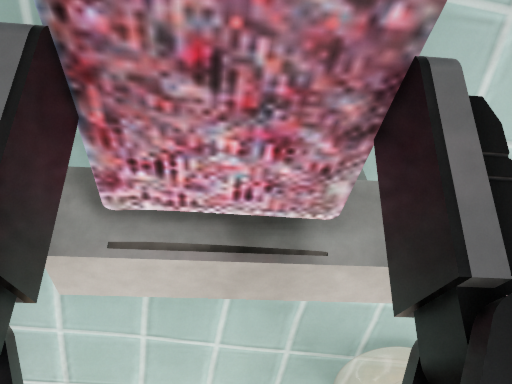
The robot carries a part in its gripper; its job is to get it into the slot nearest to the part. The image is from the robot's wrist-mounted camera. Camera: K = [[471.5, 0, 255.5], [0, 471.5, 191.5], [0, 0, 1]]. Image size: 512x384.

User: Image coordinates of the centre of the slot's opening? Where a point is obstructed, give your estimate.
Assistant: (219, 248)
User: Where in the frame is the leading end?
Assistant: (223, 212)
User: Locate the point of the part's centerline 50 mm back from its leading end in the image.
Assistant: (234, 54)
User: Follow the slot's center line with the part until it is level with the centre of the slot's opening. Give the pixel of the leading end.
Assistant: (221, 239)
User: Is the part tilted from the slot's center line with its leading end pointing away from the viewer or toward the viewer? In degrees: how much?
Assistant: Away, 5 degrees
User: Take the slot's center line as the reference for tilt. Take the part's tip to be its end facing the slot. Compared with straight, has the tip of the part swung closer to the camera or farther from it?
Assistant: farther
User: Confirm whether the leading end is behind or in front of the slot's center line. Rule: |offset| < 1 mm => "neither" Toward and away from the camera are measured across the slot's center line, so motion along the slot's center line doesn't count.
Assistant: Behind
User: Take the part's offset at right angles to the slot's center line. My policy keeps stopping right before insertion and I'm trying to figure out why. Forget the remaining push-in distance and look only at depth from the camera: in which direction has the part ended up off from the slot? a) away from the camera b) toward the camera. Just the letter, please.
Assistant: a
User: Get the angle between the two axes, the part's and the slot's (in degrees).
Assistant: 5 degrees
